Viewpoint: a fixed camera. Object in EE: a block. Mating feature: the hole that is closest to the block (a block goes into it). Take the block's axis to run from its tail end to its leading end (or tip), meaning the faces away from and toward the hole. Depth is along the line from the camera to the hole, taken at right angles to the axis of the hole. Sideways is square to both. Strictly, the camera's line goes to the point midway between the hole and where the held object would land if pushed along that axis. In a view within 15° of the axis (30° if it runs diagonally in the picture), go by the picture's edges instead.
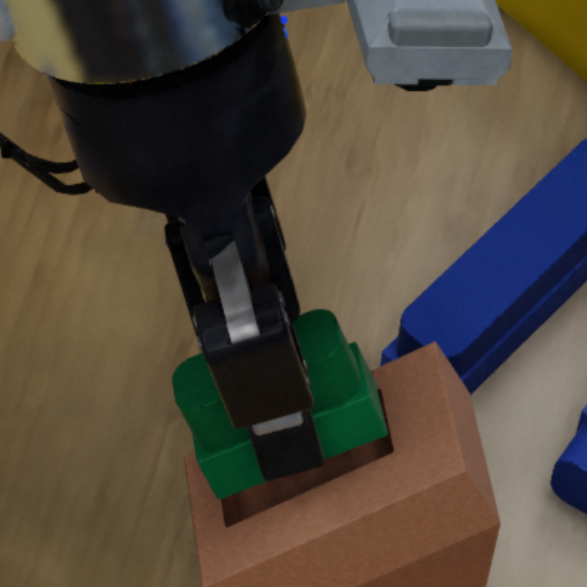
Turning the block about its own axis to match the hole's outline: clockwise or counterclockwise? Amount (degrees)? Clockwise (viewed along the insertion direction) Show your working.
Across its leading end, its midline runs from (212, 471) to (381, 406)
Matched to the hole, that would run from (211, 469) to (381, 408)
So it's rolled about 2° counterclockwise
Answer: 2° clockwise
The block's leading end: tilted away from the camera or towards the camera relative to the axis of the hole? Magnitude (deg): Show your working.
Leading end at (296, 439)
10 mm back along its center line: (286, 419)
If it were straight, that would be at (283, 421)
The difference has a component of 0.2 px away from the camera
At about 1.87 px/mm, that's 0.2 / 1.87 = 0.1 mm
Its tail end leans asin(0.1 / 10) = 1° that way, so its leading end points towards the camera
Answer: 1° towards
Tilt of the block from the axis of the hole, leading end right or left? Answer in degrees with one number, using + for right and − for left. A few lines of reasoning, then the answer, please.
Leading end at (296, 439)
10 mm back along its center line: (286, 419)
If it were straight, that would be at (283, 421)
The difference has a component of 3.4 px right
At about 2.93 px/mm, that's 3.4 / 2.93 = 1.2 mm
Its tail end leans asin(1.2 / 10) = 7° that way, so its leading end points left
Answer: -7
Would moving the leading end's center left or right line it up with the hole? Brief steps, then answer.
Leading end at (296, 439), hole at (303, 457)
Gap along the axis ≈ 8.7 mm
Pushed straight in, it lands at (307, 455)
Its miss has a component of 5.1 px right
Scale that way ≈ 2.9 px/mm
Offset = 5.1 / 2.9 = 1.8 mm
Answer: Left
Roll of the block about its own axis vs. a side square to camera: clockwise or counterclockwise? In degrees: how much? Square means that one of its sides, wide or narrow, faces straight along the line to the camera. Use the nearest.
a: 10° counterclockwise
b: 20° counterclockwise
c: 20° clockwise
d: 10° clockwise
d
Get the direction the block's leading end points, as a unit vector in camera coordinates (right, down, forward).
[0.35, 0.69, 0.63]
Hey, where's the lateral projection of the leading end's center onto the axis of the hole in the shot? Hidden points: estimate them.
(292, 442)
